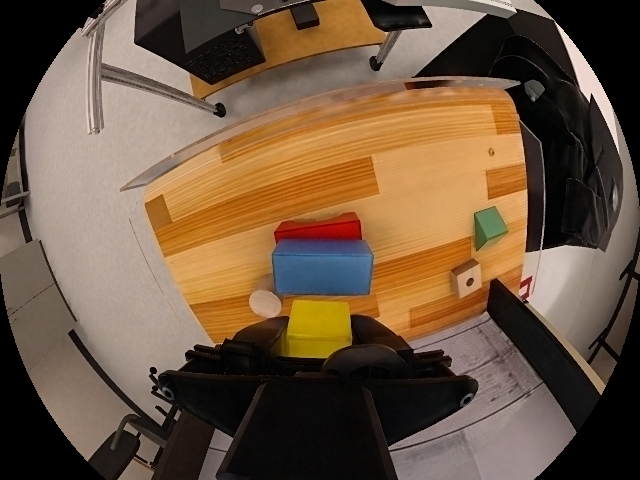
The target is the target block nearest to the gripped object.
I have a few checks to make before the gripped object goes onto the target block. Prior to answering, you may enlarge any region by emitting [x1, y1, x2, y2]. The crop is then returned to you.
[210, 200, 390, 380]
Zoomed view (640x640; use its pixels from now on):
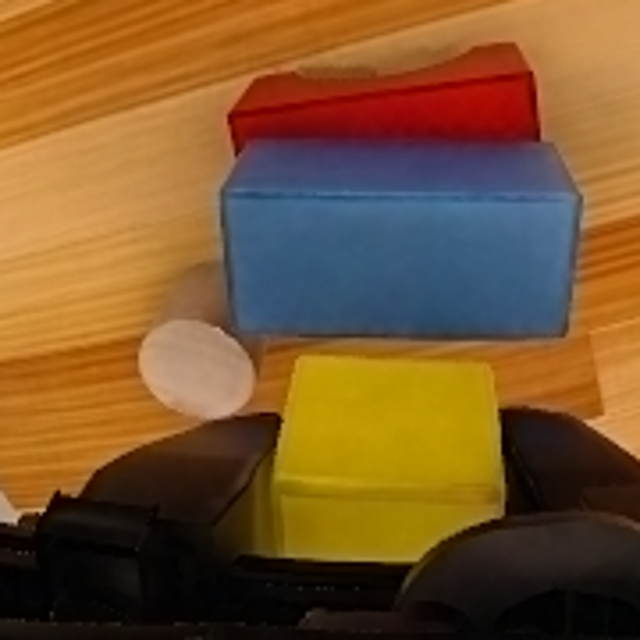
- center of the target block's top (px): [399, 272]
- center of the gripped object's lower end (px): [391, 424]
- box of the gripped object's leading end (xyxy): [297, 348, 491, 488]
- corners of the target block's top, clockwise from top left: [215, 190], [585, 194], [568, 342], [230, 337]
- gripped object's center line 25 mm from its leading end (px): [386, 536]
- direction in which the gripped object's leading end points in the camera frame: [0.02, -0.33, 0.94]
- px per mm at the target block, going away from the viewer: 5.2
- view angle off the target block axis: 28.6°
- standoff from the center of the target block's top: 15 mm
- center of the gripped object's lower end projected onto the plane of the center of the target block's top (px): [393, 372]
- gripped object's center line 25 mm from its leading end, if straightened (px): [386, 536]
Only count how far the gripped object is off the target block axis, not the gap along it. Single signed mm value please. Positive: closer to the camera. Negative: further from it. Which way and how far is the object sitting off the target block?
-21
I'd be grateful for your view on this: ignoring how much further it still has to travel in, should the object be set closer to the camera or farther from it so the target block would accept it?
closer
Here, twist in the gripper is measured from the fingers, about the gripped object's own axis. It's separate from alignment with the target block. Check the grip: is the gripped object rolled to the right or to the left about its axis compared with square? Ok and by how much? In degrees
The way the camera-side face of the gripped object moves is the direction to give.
right, 1.9°
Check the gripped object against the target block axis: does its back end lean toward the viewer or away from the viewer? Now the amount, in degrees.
away, 0.3°
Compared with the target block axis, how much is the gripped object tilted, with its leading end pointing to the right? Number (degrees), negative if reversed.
-0.3
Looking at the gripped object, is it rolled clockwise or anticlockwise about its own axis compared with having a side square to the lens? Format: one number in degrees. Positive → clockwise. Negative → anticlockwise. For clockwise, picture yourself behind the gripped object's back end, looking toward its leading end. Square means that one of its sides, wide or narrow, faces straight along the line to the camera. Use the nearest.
0.5
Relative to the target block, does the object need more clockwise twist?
No.
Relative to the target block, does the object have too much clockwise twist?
Yes.
